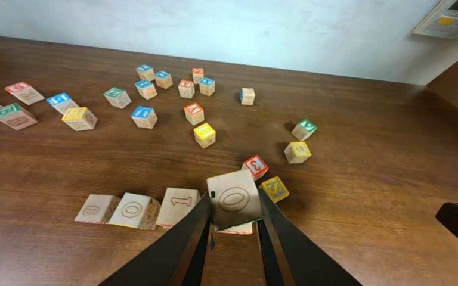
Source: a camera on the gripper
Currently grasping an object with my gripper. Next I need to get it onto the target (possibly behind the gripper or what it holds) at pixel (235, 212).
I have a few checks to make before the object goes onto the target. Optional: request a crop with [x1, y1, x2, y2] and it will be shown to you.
[190, 160, 290, 260]
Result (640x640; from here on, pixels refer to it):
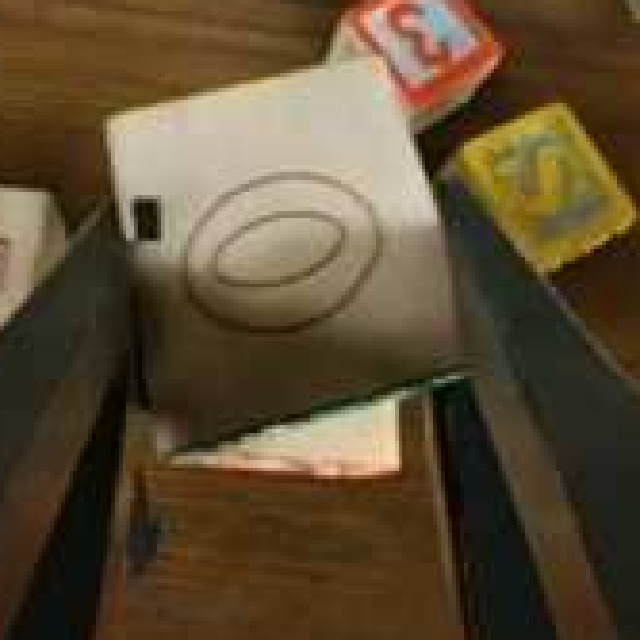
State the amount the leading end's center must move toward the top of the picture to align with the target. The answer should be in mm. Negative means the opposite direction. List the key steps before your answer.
Leading end at (277, 284), target at (291, 334)
Gap along the axis ≈ 20.1 mm
Pushed straight on, it lands at (261, 313)
Its miss has a component of 20.1 px toward the top of the picture
Scale that way ≈ 7.87 px/mm
Offset = 20.1 / 7.87 = 2.6 mm
Answer: -2.6
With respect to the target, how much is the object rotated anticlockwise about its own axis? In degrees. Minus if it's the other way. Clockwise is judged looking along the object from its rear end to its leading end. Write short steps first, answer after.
Across its leading end, its midline runs from (158, 316) to (392, 253)
Matched to the target, that would run from (157, 276) to (399, 292)
So it's rolled about 17° anticlockwise
Answer: 17
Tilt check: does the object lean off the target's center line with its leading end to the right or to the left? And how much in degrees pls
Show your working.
Leading end at (277, 284)
20 mm back along its center line: (281, 250)
If it were straight, that would be at (299, 244)
The difference has a component of 17.7 px to the left
At about 9.6 px/mm, that's 17.7 / 9.6 = 1.8 mm
Its rear end leans asin(1.8 / 20) = 5° that way, so its leading end points to the right
Answer: 5° right
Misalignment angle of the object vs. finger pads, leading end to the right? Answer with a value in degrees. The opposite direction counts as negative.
-1
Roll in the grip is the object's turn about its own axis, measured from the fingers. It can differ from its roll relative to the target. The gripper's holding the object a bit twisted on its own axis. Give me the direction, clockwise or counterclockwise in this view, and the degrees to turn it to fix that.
Clockwise, 15°
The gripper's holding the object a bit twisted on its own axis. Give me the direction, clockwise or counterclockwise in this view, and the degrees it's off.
Counterclockwise, 15°
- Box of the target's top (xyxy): [176, 214, 399, 471]
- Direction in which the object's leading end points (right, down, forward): [0.01, 0.55, 0.83]
